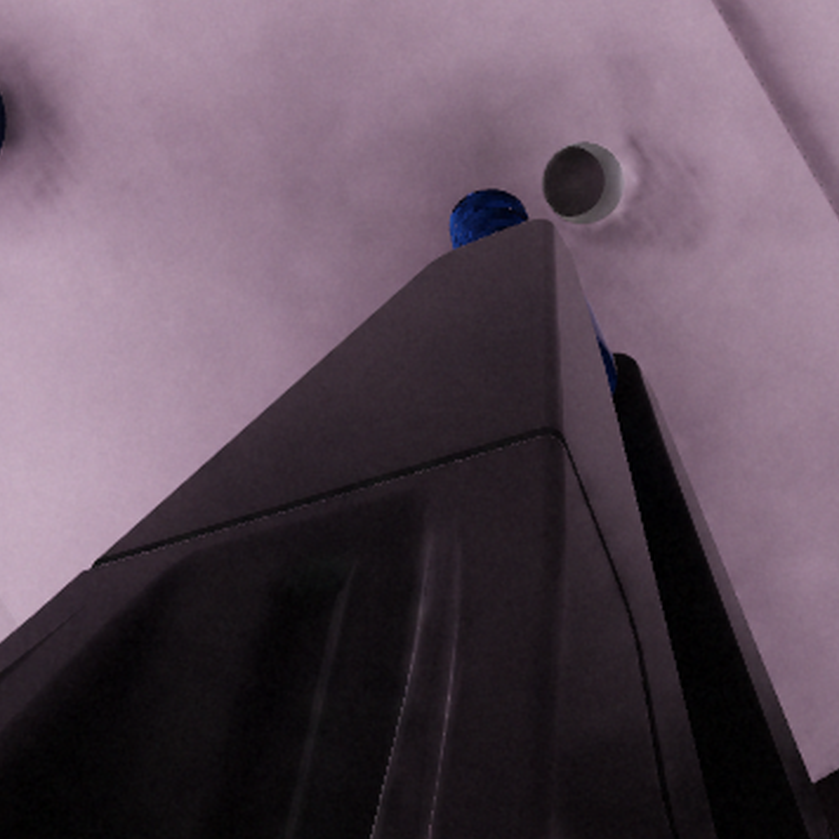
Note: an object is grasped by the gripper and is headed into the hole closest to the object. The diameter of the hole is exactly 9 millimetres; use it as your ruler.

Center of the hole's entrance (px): (583, 183)
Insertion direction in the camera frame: [-0.01, -0.08, 1.00]
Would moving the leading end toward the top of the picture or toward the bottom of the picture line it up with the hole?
Up
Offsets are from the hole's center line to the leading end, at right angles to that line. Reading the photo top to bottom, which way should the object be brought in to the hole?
Toward the top
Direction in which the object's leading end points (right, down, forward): [-0.12, -0.48, 0.87]
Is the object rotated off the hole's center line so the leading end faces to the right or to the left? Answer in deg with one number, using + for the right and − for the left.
-6
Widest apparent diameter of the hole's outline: 81 px
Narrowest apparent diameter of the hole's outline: 79 px
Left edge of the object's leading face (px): (447, 223)
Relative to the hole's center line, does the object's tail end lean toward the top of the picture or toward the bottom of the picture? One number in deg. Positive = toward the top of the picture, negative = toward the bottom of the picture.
-25
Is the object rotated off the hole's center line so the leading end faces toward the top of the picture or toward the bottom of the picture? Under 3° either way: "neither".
Up
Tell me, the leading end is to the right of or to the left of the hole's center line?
Left
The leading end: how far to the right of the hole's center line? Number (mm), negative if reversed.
-11.1
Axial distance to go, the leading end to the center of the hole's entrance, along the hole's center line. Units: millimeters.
Unclear from nearly end-on: probably 4 to 15 mm. A look from the side would settle it.
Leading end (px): (487, 221)
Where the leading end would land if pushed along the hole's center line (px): (485, 216)
